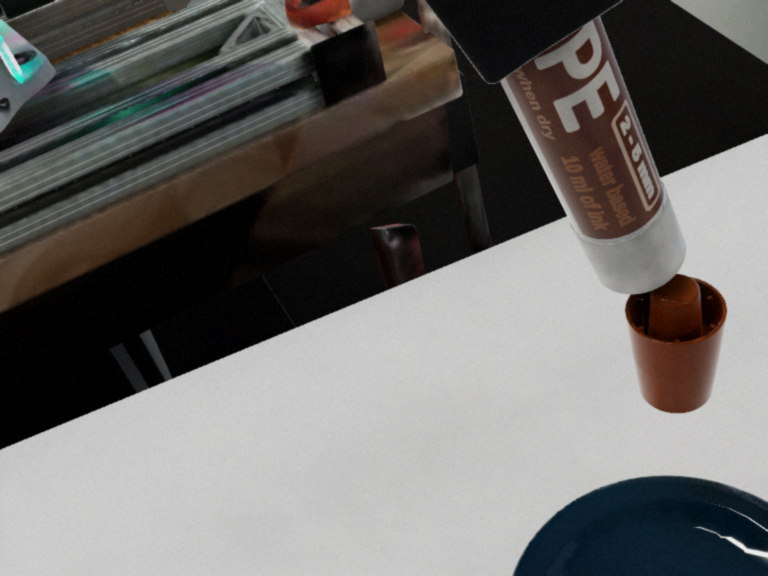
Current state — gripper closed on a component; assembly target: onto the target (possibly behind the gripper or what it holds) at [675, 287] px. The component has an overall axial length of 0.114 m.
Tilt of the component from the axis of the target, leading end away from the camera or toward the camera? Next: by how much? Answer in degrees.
away, 10°
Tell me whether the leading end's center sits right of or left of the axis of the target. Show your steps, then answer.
Leading end at (639, 256), target at (675, 287)
Gap along the axis ≈ 2.4 mm
Pushed straight on, it lands at (639, 265)
Its miss has a component of 35.2 px left
Scale that way ≈ 5.46 px/mm
Offset = 35.2 / 5.46 = 6.4 mm
So: left
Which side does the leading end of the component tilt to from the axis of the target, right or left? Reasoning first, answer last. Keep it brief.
Leading end at (639, 256)
50 mm back along its center line: (556, 67)
If it were straight, that would be at (629, 22)
The difference has a component of 72.3 px left
At about 6.56 px/mm, that's 72.3 / 6.56 = 11.0 mm
Its rear end leans asin(11.0 / 50) = 13° that way, so its leading end points right
So: right
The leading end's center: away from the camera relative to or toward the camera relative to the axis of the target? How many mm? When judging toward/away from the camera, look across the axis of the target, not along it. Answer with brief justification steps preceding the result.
Leading end at (639, 256), target at (675, 287)
Gap along the axis ≈ 2.4 mm
Pushed straight on, it lands at (639, 265)
Its miss has a component of 22.6 px away from the camera
Scale that way ≈ 3.63 px/mm
Offset = 22.6 / 3.63 = 6.2 mm
So: away, 6.2 mm
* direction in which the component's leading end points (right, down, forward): [0.44, 0.57, 0.70]
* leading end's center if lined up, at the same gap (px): (675, 278)
